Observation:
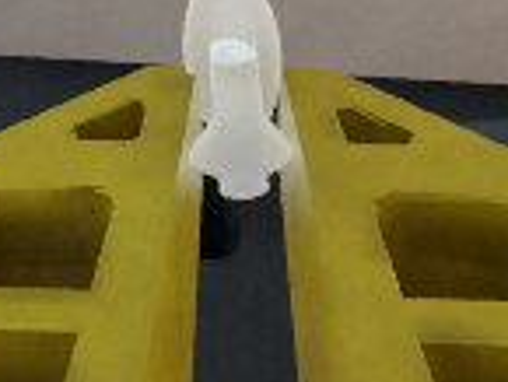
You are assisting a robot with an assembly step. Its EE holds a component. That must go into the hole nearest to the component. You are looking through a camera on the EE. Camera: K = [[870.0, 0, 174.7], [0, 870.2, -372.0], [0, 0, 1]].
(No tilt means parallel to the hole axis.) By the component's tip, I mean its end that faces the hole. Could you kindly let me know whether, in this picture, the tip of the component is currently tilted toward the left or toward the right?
The tip is tilted toward the right.
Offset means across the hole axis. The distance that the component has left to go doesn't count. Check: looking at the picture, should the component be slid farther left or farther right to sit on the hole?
Farther left
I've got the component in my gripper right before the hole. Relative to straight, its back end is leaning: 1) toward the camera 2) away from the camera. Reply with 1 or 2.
1
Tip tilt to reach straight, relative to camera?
13° toward the camera.
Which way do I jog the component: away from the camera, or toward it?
toward
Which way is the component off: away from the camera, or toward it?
away
